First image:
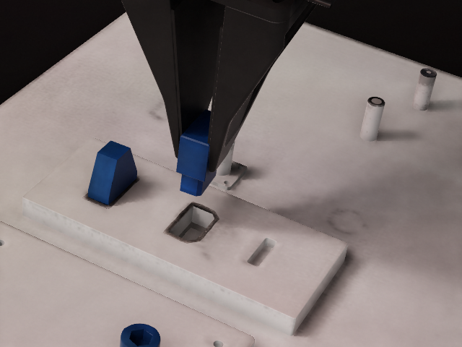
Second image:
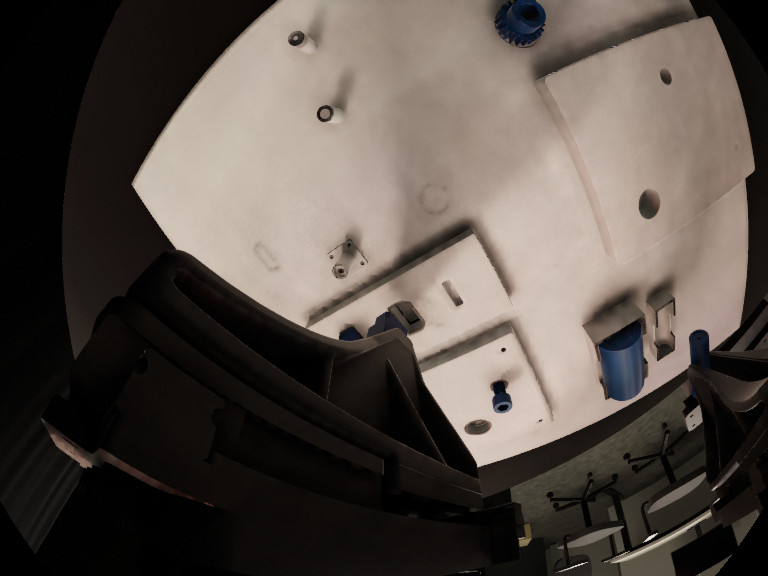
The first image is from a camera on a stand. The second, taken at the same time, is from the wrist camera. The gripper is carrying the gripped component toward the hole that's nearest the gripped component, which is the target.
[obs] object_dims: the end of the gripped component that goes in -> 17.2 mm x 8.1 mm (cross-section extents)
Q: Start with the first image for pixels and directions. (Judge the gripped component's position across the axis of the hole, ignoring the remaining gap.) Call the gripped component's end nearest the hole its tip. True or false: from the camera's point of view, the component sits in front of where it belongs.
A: False
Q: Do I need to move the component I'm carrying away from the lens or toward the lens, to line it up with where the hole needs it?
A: I need to move it toward the lens.
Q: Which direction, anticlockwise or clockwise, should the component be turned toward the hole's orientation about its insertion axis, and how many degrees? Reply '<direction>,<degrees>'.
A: clockwise,5
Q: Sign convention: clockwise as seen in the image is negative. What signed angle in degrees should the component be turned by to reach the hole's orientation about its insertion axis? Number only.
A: -5
